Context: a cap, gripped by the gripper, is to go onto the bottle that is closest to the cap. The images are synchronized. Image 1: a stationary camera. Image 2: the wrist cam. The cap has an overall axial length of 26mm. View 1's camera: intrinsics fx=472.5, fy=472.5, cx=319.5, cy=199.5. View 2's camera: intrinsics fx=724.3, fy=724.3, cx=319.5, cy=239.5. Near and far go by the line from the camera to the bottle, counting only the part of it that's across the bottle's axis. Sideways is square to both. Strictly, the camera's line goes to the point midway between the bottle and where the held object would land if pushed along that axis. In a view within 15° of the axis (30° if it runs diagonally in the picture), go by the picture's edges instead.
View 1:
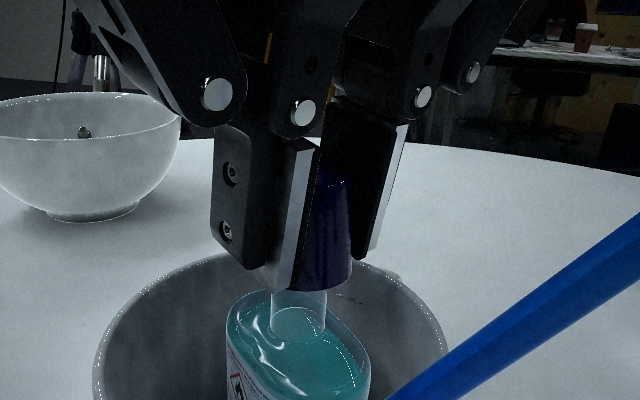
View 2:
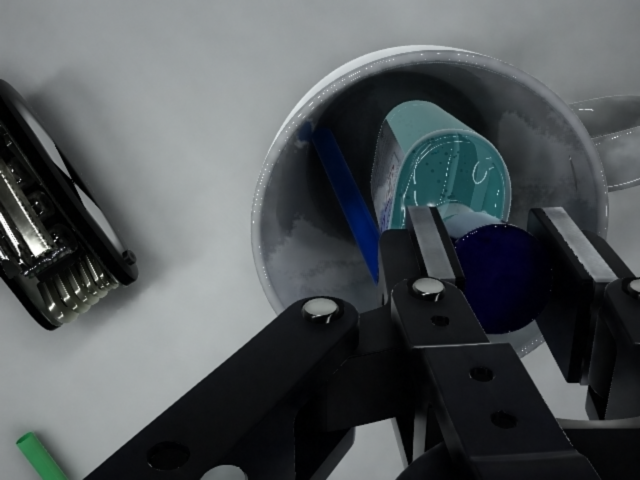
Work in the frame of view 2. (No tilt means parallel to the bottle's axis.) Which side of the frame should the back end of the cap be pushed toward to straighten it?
Left
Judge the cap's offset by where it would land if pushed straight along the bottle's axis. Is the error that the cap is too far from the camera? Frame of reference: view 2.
Yes
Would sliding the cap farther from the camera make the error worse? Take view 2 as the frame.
Yes
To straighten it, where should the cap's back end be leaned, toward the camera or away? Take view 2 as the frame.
It should be leaned away from the camera.
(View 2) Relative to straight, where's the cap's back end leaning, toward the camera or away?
It's leaning toward the camera.
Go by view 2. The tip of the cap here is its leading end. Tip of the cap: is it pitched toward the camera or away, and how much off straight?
Away, 7°
